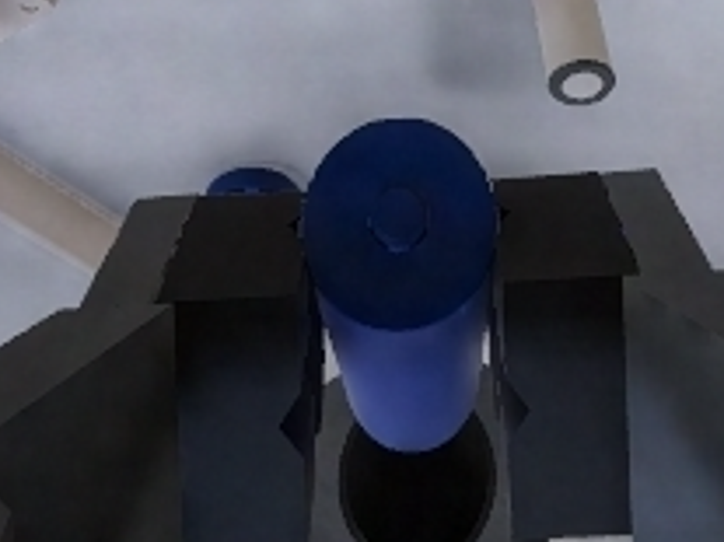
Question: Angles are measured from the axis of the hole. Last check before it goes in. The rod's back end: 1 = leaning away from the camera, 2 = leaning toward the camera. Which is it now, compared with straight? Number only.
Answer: 2

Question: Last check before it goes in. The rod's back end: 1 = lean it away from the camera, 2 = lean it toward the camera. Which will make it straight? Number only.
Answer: 1

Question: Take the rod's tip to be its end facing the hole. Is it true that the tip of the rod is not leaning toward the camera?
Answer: Yes

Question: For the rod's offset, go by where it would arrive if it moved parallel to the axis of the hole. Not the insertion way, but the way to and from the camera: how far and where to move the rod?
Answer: 4.0 mm closer to the camera

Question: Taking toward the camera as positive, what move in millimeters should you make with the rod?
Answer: 4.0 mm
